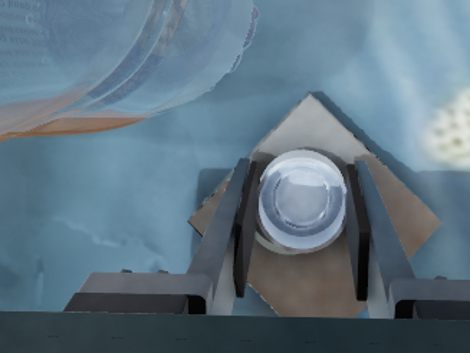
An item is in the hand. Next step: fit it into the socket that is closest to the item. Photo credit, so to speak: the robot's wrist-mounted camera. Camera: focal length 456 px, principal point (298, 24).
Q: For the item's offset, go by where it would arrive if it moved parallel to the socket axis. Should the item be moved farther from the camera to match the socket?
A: Yes
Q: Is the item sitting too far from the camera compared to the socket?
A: No
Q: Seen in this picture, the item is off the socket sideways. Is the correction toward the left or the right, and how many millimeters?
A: Toward the left, 4.6 mm
